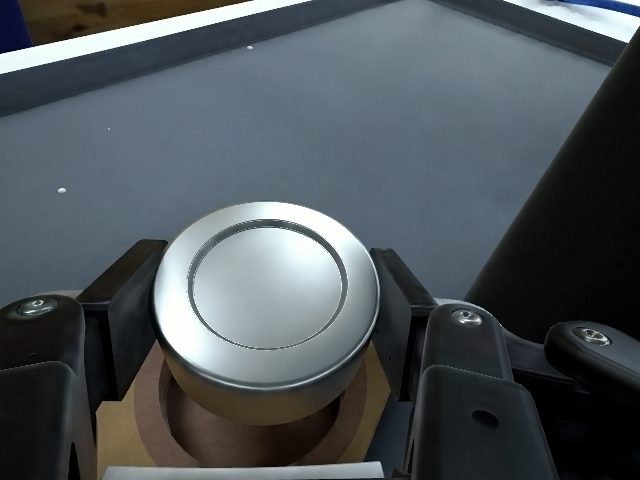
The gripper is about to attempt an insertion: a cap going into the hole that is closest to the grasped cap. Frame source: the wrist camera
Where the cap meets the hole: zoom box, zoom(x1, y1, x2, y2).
zoom(40, 120, 400, 480)
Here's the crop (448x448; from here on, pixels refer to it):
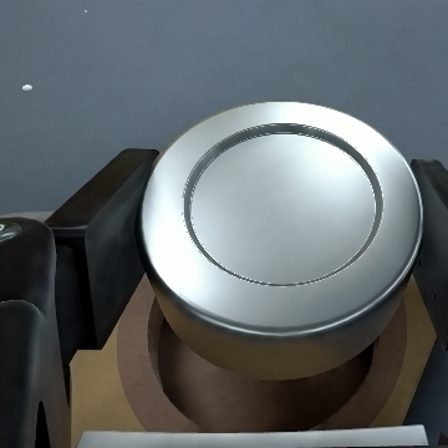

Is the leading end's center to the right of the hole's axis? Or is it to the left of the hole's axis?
Right

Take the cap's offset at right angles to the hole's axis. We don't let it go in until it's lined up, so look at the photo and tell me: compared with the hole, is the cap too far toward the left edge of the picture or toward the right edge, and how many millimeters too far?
Toward the right edge, 4.1 mm

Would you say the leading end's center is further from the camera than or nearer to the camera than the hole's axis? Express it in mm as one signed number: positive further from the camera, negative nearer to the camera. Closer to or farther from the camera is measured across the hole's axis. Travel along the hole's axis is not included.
4.3

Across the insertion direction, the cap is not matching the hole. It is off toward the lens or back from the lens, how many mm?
Back from the lens, 4.3 mm.
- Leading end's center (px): [284, 250]
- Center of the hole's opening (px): [268, 311]
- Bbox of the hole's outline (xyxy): [148, 216, 380, 440]
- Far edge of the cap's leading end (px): [281, 157]
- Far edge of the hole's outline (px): [267, 216]
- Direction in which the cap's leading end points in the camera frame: [-0.11, 0.66, 0.74]
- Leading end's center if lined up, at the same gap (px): [266, 268]
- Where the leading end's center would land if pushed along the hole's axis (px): [284, 294]
